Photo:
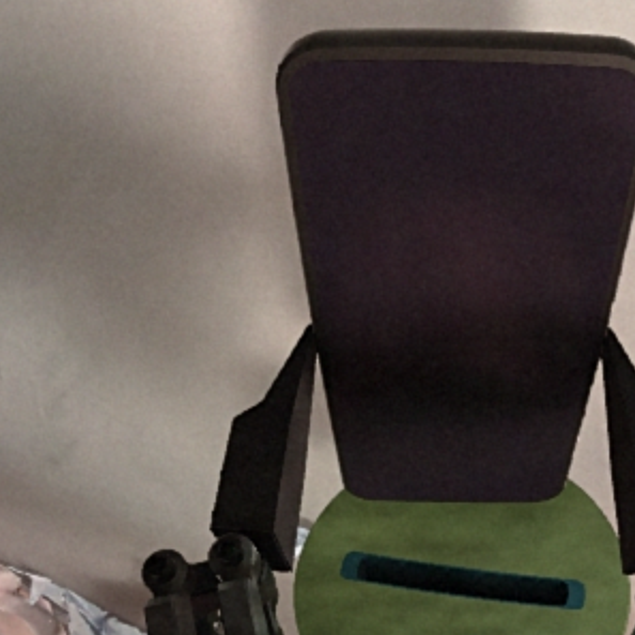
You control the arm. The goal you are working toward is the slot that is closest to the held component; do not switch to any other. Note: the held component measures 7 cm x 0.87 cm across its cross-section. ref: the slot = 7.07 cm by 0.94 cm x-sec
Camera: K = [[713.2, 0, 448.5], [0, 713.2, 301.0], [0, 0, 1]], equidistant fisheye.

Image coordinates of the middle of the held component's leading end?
(453, 493)
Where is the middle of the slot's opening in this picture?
(462, 582)
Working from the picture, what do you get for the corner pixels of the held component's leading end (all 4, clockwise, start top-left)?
(359, 480), (547, 483), (549, 504), (357, 501)
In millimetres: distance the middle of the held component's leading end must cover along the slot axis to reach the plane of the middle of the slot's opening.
21.3 mm
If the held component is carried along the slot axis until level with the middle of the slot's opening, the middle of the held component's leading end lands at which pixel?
(454, 524)
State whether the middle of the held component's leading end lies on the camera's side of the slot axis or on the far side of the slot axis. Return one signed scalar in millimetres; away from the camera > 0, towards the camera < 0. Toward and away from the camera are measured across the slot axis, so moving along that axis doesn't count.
+22.2
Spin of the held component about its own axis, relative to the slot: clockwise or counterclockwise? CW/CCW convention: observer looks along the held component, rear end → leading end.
counterclockwise
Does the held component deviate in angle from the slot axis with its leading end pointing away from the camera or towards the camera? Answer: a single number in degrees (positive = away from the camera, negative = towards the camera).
+1
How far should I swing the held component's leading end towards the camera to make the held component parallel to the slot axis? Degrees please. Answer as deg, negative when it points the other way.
+1
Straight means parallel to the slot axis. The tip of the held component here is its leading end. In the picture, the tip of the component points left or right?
left
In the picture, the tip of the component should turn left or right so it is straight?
right
